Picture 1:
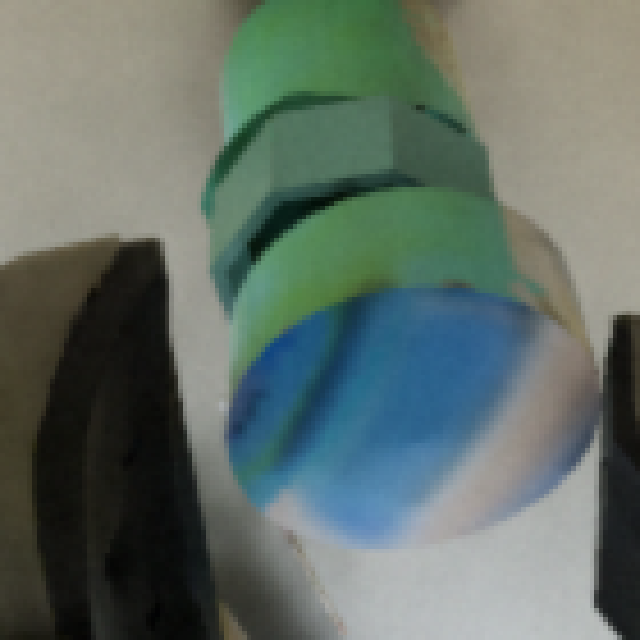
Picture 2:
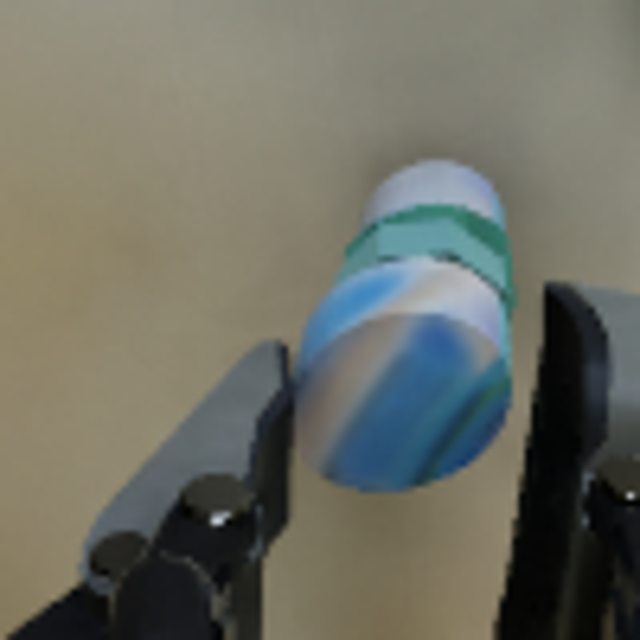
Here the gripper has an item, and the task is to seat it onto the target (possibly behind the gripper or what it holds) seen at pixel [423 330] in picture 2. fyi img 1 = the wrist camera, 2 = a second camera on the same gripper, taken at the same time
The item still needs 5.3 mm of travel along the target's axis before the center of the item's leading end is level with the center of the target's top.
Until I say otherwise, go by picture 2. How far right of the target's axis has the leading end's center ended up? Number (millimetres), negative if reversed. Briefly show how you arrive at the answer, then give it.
Leading end at (402, 346), target at (423, 330)
Gap along the axis ≈ 5.3 mm
Pushed straight on, it lands at (402, 328)
Its miss has a component of 21.6 px left
Scale that way ≈ 6.59 px/mm
Offset = 21.6 / 6.59 = 3.3 mm
Answer: -3.3
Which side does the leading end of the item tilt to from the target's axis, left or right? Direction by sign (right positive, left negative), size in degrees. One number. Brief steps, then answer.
Leading end at (402, 346)
10 mm back along its center line: (403, 388)
If it were straight, that would be at (402, 383)
The difference has a component of 0.4 px right
At about 7.03 px/mm, that's 0.4 / 7.03 = 0.1 mm
Its tail end leans asin(0.1 / 10) = 1° that way, so its leading end points left
Answer: -1
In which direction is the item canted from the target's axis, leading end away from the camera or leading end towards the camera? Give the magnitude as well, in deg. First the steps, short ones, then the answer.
If it were straight, the item would be seen about 31° from end-on
It's seen about 36° from end-on
Its tail end leans 36 - 31 = 5° away from the camera, so its leading end points towards the camera
Answer: towards, 5 deg
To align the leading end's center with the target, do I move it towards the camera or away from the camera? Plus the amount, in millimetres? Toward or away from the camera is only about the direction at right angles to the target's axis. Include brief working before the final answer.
Picture 2: leading end at (402, 346), target at (423, 330)
Picture 1: leading end at (399, 331), target at (361, 290)
Let g be the gap along the axis, d the offset away from picture 2's camera, and s the offset to the right in picture 2
s ≈ -3.3 mm
In picture 2 it looks 2.2 mm out along the axis: 0.51 g + 0.86 d + 0.01 s = 2.2
In picture 1 it looks 3.8 mm out along the axis: 0.71 g - 0.7 d + 0.08 s = 3.8
Solving: g = 5.2 mm, d = -0.5 mm
Answer: away, 0.5 mm
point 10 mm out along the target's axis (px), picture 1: (364, 370)
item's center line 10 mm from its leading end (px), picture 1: (402, 409)
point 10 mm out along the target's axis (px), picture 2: (425, 366)
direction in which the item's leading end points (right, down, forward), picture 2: [-0.01, -0.47, 0.88]
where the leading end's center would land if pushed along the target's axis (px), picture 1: (397, 289)
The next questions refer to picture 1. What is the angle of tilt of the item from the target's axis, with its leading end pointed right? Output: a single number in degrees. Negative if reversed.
1
